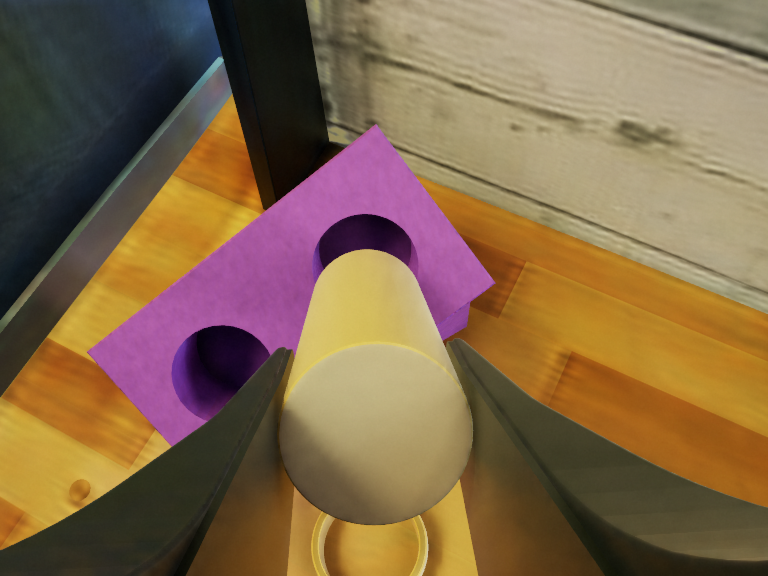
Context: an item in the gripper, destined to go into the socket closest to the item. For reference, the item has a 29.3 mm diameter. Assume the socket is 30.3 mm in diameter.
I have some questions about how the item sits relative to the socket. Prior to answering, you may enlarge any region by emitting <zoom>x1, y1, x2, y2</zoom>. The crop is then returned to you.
<zoom>220, 140, 530, 450</zoom>
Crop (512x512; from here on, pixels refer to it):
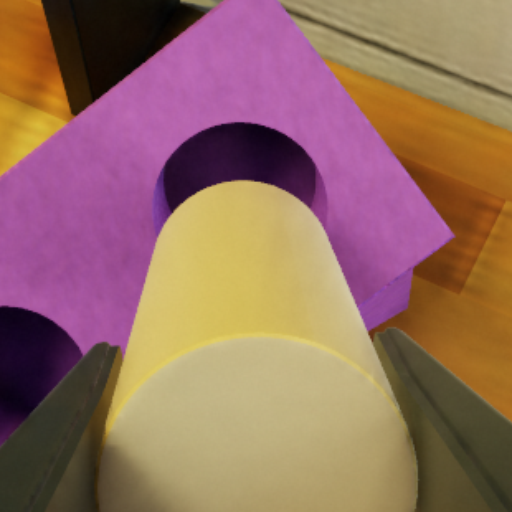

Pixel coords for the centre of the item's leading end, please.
(242, 269)

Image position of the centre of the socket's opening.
(240, 210)

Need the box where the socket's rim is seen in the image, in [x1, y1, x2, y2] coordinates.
[152, 122, 327, 294]

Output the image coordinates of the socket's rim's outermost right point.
(327, 209)

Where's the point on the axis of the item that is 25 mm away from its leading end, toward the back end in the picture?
(245, 307)

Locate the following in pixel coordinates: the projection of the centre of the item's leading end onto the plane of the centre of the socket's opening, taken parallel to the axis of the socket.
(242, 250)

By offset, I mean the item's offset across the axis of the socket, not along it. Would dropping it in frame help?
No

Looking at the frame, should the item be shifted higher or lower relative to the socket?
Higher
